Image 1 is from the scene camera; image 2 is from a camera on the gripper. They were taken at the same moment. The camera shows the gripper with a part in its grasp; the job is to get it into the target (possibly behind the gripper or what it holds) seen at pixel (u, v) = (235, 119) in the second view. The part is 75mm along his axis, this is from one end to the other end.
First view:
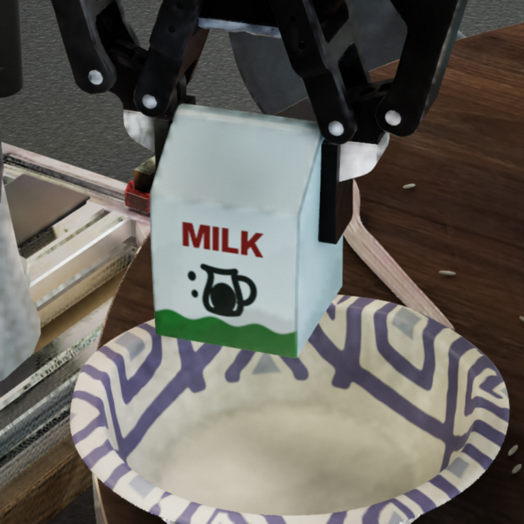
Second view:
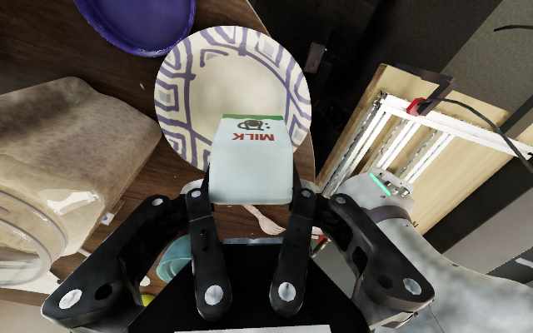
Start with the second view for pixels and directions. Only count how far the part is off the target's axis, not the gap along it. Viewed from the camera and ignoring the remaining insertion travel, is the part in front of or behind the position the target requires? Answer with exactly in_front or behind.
behind

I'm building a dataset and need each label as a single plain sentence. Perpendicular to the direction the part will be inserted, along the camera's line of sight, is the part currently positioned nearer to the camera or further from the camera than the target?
It is positioned further from the camera.

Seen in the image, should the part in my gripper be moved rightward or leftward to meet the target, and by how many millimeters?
Leftward, 17.8 mm

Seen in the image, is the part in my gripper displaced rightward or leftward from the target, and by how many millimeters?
Rightward, 17.8 mm
